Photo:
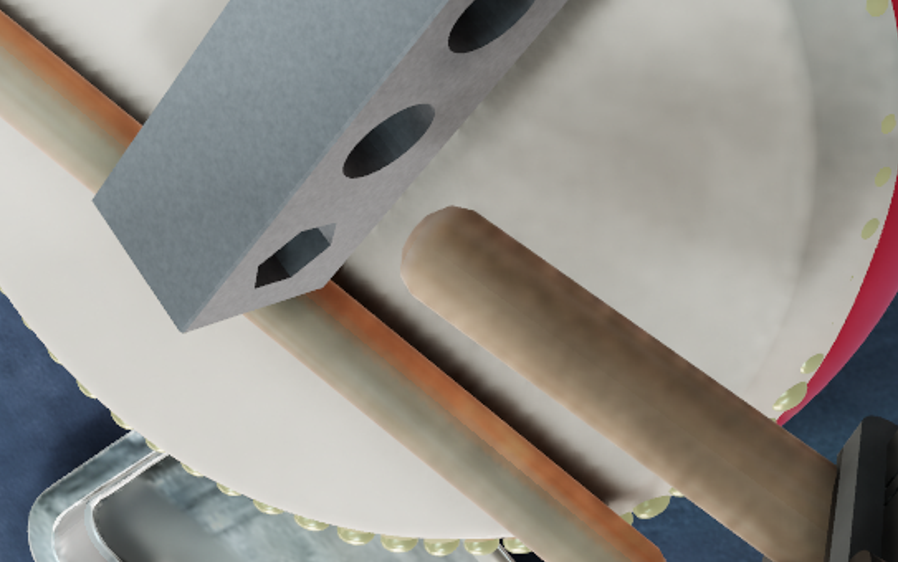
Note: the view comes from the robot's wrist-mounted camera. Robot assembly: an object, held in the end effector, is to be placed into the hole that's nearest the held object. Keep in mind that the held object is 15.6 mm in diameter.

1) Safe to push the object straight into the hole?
No. Tilt the object's rear end 15.9° left, pivoting on its leading end. Shift the object 5.2 mm right and 2.5 mm away from the camera. Then slide it straight in.
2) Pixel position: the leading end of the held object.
(418, 234)
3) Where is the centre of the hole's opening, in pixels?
(389, 141)
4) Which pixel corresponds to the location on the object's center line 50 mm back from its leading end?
(693, 433)
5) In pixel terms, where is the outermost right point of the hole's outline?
(434, 107)
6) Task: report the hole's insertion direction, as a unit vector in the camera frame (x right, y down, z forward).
[-0.62, -0.73, 0.29]
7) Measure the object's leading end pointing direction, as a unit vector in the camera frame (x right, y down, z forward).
[-0.81, -0.53, 0.23]
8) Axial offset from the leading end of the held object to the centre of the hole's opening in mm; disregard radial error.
15.7 mm
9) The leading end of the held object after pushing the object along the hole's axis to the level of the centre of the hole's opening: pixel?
(359, 157)
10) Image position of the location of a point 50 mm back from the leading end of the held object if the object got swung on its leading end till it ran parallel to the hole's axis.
(627, 508)
